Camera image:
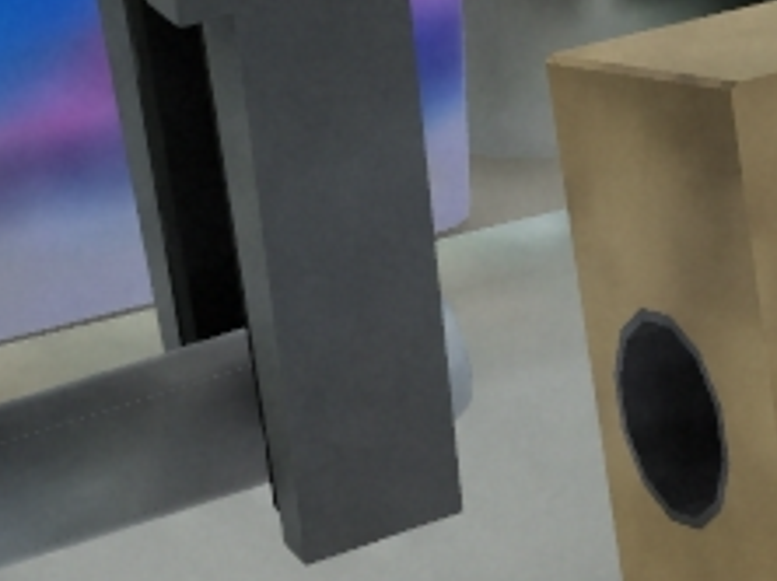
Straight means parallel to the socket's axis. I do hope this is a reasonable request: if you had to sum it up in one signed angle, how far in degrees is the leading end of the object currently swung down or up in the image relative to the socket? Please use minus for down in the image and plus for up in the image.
+3°
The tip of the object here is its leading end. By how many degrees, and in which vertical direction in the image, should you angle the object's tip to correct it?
3° down
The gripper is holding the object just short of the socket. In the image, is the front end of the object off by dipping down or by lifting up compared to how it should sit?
up
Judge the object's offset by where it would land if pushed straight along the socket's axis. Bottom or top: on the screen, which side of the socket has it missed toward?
top
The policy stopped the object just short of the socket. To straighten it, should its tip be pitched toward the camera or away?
Its tip should be pitched away from the camera.
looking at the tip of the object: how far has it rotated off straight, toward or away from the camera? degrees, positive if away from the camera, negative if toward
-3°
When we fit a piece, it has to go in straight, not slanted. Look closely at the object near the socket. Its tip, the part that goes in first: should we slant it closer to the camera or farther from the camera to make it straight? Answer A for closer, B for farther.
B
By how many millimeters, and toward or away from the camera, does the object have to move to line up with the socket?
2.0 mm away from the camera.
